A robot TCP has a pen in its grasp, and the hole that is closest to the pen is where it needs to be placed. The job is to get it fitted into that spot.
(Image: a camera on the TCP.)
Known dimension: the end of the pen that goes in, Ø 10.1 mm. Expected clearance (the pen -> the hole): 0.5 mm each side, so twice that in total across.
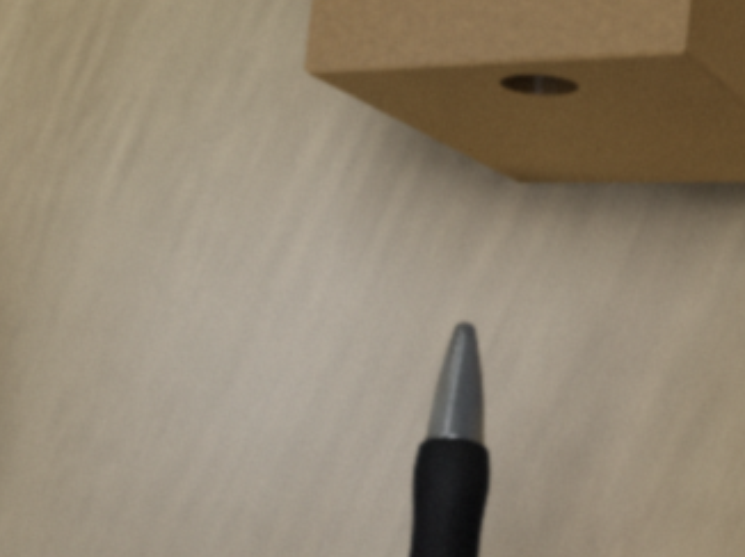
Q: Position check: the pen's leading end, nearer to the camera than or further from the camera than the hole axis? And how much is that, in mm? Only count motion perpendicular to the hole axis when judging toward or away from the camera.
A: nearer, 9.0 mm
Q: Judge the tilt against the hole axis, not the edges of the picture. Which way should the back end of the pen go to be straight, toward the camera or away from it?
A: Away from the camera, by 15°.
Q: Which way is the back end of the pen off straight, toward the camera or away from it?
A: Toward the camera, by 15°.
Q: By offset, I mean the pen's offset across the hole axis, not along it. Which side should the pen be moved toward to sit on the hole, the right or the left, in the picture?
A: right
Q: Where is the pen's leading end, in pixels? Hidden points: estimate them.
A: (465, 325)
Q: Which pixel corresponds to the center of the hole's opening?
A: (539, 85)
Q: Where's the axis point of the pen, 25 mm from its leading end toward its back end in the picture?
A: (449, 500)
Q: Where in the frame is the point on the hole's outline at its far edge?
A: (537, 94)
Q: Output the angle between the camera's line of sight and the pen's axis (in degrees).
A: 69 degrees
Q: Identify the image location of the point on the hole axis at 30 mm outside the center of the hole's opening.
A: (515, 294)
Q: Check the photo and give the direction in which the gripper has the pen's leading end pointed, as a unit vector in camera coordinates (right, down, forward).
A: [0.13, -0.95, 0.29]
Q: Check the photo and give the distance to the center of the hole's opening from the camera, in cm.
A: 24.0 cm
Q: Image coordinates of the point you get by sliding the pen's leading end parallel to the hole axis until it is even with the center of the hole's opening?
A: (494, 64)
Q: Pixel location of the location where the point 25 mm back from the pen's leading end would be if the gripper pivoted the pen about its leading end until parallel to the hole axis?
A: (445, 507)
